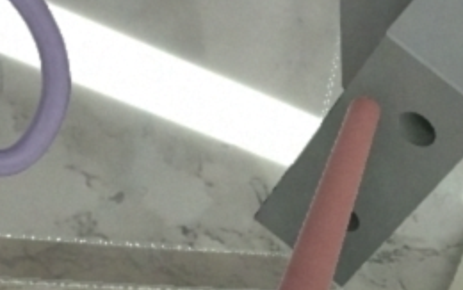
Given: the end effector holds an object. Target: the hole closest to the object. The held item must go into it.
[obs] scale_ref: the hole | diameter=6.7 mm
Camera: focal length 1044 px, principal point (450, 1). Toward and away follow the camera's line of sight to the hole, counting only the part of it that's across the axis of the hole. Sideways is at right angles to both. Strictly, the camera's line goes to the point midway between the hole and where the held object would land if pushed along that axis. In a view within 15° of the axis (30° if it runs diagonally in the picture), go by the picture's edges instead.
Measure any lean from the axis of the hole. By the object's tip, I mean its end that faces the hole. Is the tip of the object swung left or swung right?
It's swung left.

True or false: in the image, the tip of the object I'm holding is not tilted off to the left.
False
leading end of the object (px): (366, 105)
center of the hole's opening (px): (415, 129)
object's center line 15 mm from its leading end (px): (340, 180)
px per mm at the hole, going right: 6.6
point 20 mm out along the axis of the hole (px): (352, 217)
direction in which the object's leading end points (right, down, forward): [0.18, -0.63, 0.76]
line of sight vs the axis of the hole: 48 degrees
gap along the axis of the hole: 3.0 mm
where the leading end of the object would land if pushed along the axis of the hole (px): (375, 93)
